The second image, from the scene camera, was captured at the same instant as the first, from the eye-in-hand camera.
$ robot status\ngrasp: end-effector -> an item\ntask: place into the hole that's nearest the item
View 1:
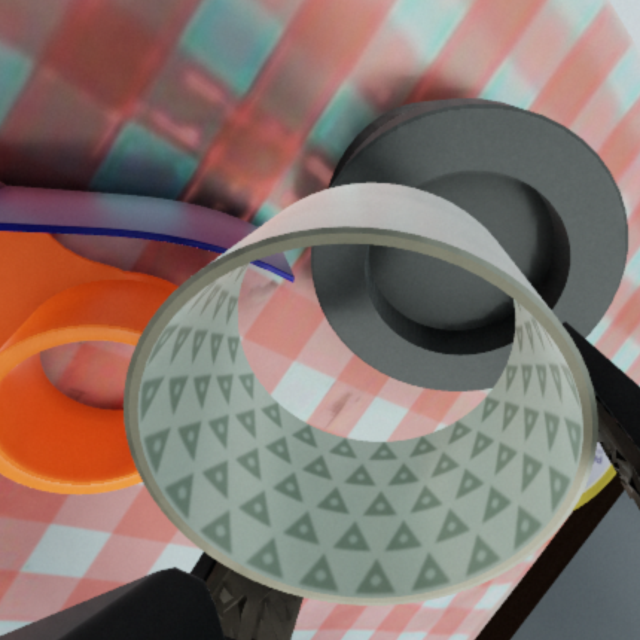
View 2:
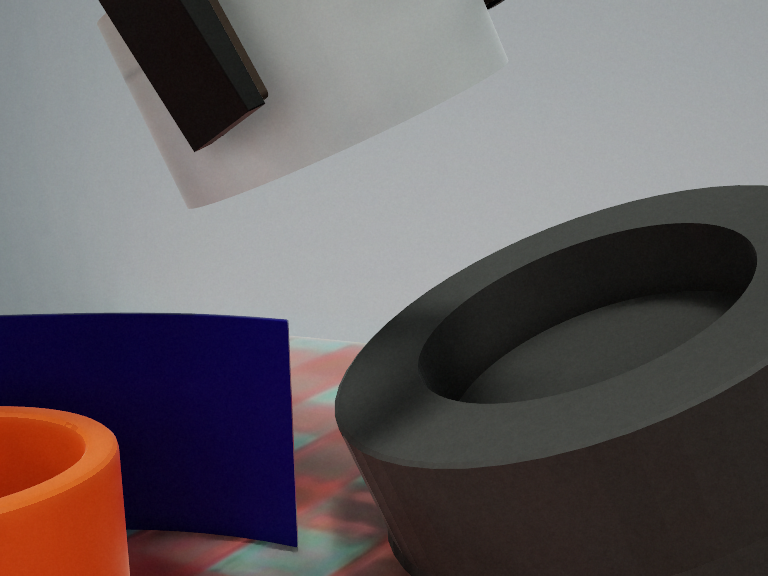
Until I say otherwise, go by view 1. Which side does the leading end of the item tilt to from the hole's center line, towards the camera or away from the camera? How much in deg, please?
Away, 6.0°
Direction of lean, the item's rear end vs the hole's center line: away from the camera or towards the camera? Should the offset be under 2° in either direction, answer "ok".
Towards
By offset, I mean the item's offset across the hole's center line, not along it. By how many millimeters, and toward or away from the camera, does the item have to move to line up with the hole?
15 mm away from the camera.
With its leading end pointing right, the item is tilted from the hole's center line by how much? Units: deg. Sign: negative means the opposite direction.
-0.8
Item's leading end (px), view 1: (375, 332)
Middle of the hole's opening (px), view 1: (466, 273)
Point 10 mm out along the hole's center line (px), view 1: (469, 284)
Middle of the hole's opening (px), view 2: (579, 305)
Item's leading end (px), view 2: (346, 132)
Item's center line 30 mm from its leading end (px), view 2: (290, 10)
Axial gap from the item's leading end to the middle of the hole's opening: 59 mm
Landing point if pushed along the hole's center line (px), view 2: (443, 351)
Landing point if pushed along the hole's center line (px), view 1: (385, 248)
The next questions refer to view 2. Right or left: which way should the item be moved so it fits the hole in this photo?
right
